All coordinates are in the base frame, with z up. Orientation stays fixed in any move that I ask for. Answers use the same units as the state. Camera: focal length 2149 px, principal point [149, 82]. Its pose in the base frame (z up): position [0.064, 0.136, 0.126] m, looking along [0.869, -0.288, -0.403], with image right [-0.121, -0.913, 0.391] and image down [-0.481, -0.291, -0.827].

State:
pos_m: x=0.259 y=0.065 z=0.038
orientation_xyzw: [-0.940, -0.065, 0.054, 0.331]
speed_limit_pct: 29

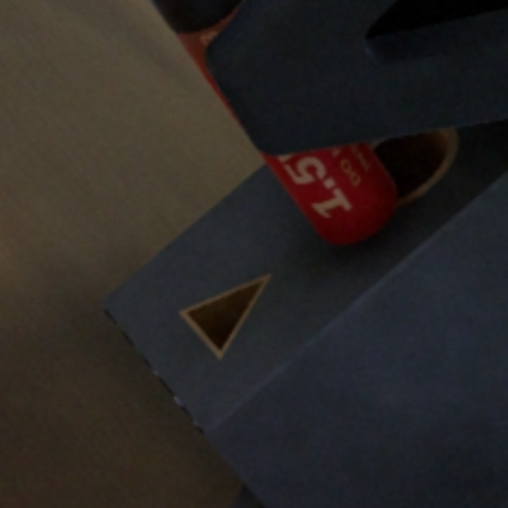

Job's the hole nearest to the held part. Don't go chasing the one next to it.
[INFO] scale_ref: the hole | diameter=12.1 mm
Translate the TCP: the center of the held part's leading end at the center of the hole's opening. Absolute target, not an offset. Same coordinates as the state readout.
x=0.264 y=0.061 z=0.043
